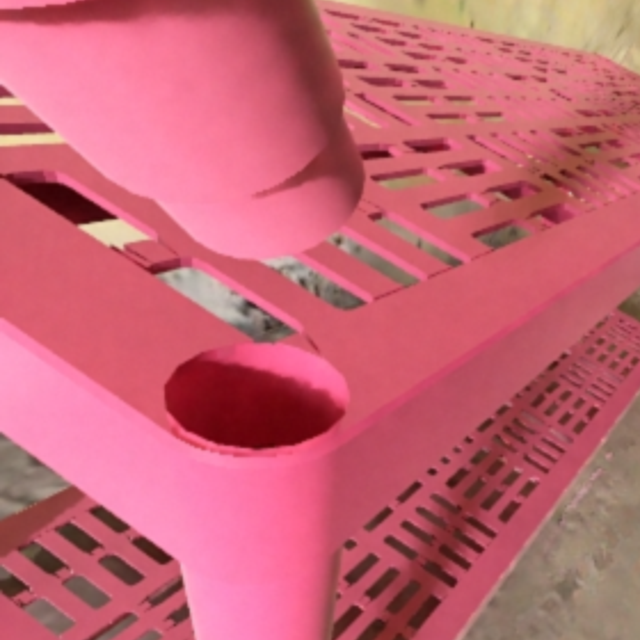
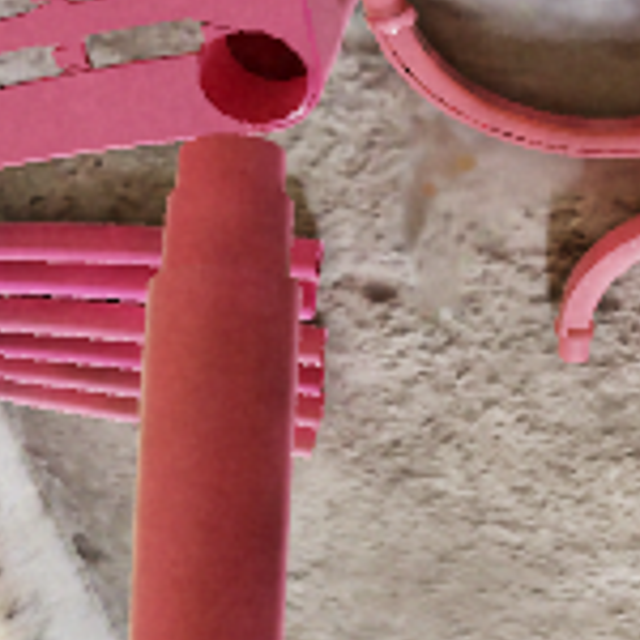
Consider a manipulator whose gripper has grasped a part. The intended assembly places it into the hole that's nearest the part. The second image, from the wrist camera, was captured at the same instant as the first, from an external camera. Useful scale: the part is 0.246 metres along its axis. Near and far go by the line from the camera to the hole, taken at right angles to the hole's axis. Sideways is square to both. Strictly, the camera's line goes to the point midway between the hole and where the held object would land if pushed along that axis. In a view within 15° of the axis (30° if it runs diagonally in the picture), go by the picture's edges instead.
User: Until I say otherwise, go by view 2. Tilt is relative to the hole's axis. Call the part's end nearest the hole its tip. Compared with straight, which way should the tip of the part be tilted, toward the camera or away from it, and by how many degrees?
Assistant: Away from the camera, 30°
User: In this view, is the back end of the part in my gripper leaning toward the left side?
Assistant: No
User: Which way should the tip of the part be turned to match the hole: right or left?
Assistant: Right
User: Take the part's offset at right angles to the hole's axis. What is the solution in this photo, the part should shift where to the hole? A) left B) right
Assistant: A
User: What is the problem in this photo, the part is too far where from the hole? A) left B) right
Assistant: B
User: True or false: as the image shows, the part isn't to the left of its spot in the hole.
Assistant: True
